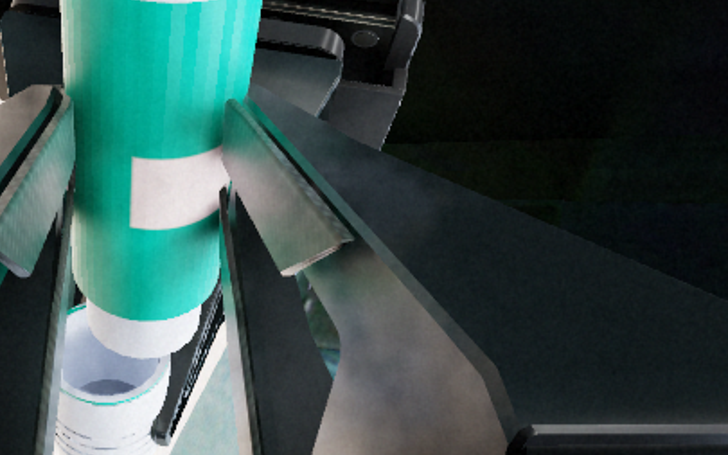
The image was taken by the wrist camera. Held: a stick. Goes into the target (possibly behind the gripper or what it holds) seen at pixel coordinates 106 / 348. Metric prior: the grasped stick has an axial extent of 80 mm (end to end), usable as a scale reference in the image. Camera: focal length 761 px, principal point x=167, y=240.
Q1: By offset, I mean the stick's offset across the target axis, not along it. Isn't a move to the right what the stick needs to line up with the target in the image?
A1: No

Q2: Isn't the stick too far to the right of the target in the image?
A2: Yes

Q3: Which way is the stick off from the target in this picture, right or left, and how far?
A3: Right, 7 mm

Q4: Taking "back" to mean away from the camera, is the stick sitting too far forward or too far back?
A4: too far forward

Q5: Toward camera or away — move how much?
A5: 3 mm away from the camera.

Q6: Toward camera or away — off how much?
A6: 3 mm toward the camera.
